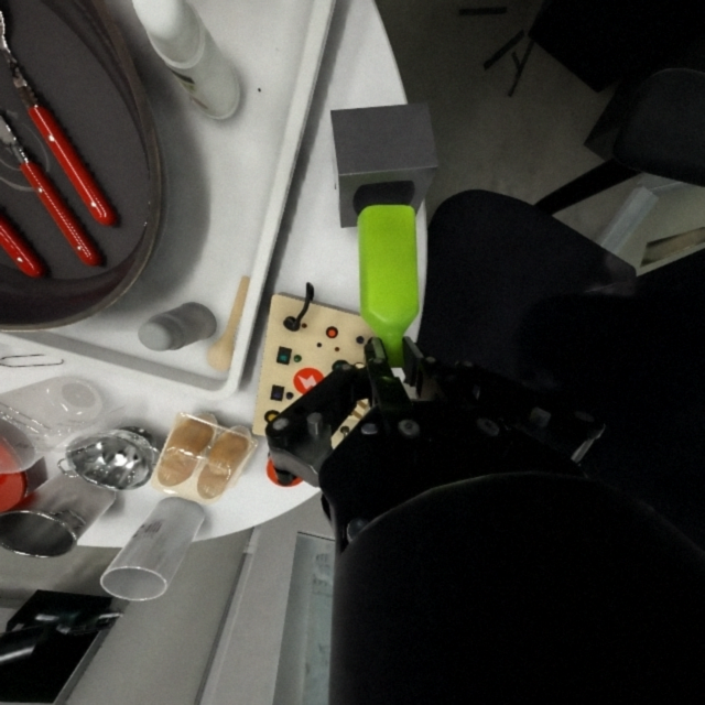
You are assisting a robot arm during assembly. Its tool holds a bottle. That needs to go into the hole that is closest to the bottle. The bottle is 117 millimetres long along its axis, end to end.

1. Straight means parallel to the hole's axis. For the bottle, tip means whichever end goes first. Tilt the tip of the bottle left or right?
Left

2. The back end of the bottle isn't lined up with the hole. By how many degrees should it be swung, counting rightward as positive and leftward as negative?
+6°

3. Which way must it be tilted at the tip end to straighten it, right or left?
left
